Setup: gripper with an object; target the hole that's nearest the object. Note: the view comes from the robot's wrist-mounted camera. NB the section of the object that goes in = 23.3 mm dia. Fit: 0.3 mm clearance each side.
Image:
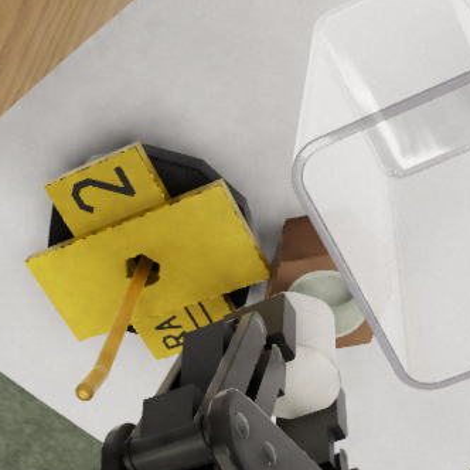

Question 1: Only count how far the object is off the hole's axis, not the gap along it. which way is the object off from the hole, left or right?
left
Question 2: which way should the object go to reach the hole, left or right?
right
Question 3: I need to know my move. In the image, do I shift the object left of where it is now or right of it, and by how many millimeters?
Right of it, 9.2 mm
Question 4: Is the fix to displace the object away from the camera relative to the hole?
Yes
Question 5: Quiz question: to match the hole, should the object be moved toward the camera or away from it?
Away from it
